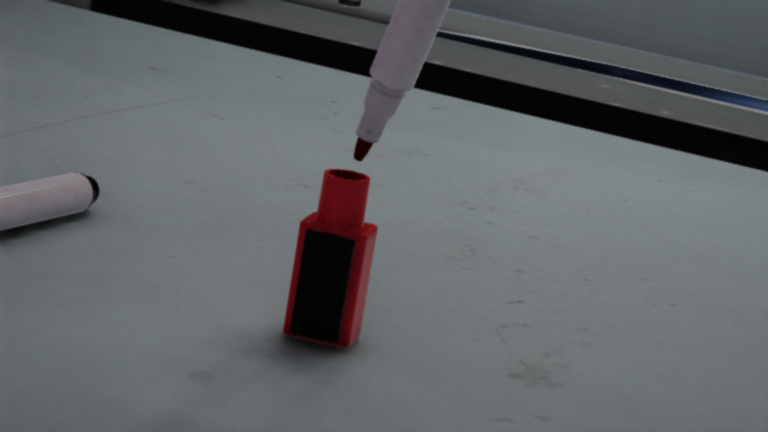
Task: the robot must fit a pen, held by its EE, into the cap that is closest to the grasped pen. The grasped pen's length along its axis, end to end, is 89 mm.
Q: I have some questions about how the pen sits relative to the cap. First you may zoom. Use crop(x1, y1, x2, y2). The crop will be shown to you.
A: crop(210, 0, 450, 240)
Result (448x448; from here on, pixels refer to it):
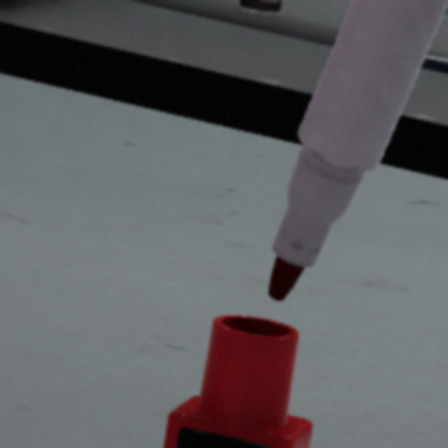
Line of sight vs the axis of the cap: 77°
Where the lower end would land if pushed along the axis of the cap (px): [271, 320]
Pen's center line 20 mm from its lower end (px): [344, 134]
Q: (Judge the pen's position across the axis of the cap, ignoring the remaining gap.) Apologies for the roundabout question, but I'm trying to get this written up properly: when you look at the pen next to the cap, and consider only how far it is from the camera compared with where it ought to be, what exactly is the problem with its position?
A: It's too far from the camera
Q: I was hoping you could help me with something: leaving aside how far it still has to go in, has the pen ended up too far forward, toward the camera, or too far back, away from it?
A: back
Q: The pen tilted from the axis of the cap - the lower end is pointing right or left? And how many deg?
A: 12° left
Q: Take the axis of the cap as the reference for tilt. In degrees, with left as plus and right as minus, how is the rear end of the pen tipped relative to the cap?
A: -12°
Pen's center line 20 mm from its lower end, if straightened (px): [305, 113]
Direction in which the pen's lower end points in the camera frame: [-0.36, 0.84, 0.41]
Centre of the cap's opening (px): [256, 326]
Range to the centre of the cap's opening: 40.2 cm
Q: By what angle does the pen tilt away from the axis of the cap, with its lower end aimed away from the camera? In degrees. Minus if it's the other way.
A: 11
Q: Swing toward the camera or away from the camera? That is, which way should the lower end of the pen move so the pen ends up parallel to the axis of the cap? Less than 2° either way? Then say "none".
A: Toward
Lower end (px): [275, 297]
